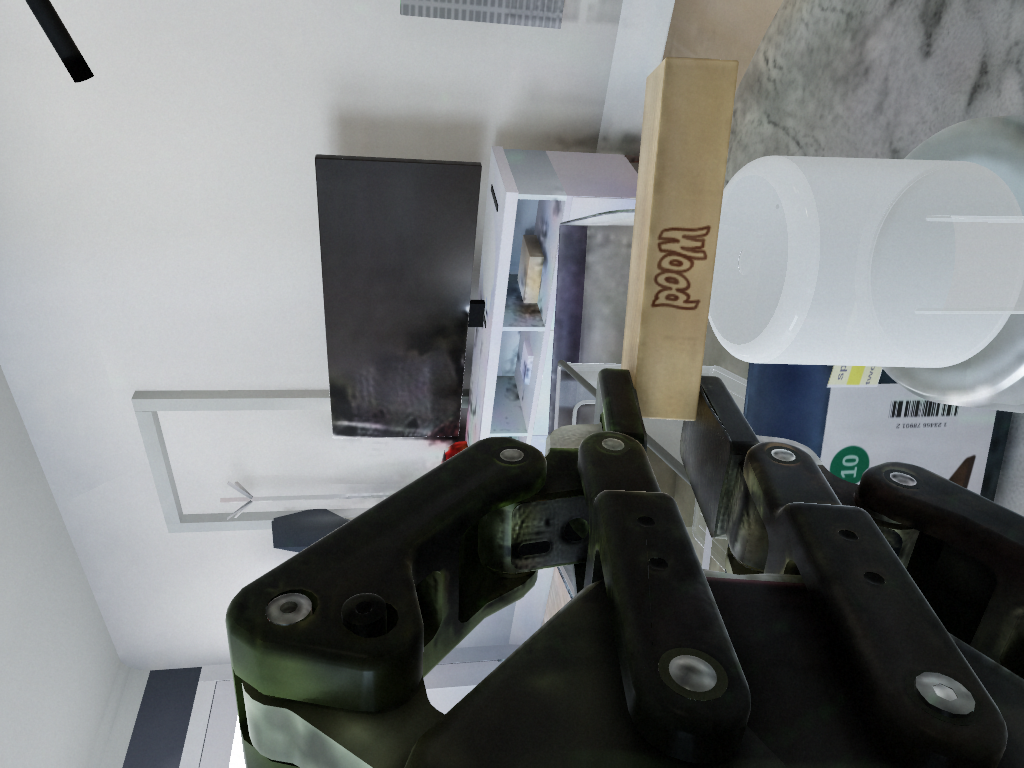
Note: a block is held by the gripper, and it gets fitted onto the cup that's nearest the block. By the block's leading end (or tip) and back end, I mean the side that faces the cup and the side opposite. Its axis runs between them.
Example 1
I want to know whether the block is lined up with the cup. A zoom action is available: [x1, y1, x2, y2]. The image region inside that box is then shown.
[370, 0, 970, 600]
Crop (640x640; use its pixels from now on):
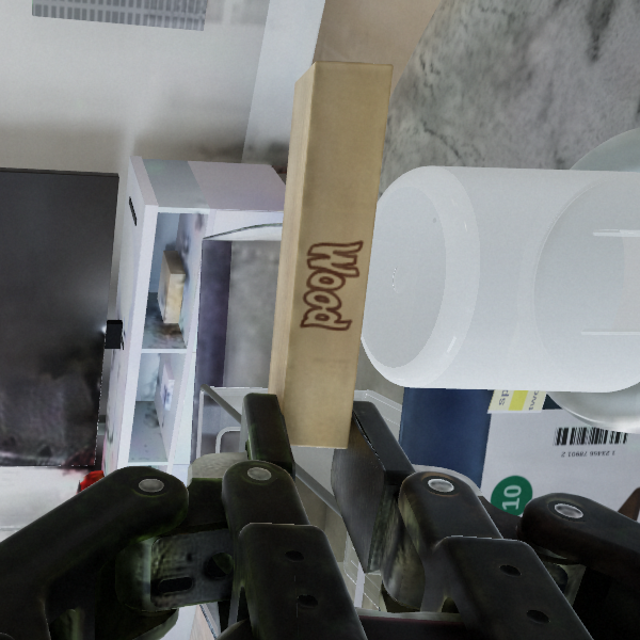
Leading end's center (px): (355, 264)
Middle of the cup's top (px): (396, 278)
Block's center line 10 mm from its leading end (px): (307, 262)
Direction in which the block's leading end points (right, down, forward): [1.00, 0.05, -0.02]
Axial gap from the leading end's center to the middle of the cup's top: 5.8 mm
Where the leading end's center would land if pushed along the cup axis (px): (381, 265)
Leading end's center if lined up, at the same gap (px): (369, 277)
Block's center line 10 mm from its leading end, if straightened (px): (310, 263)
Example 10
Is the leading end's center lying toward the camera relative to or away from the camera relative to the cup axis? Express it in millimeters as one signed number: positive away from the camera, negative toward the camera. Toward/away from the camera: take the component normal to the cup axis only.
7.0
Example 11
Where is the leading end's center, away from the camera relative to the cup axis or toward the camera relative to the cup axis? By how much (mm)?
7.0 mm away
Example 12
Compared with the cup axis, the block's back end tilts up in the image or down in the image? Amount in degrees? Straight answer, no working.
0.9° up
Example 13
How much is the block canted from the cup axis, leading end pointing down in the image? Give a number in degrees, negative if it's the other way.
0.9
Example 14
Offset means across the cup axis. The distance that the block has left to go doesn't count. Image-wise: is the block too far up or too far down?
Too far up
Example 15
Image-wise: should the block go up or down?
Down
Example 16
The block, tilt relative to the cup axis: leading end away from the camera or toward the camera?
Toward
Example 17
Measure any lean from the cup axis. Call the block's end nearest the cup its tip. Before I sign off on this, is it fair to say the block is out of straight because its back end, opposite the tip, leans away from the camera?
Yes
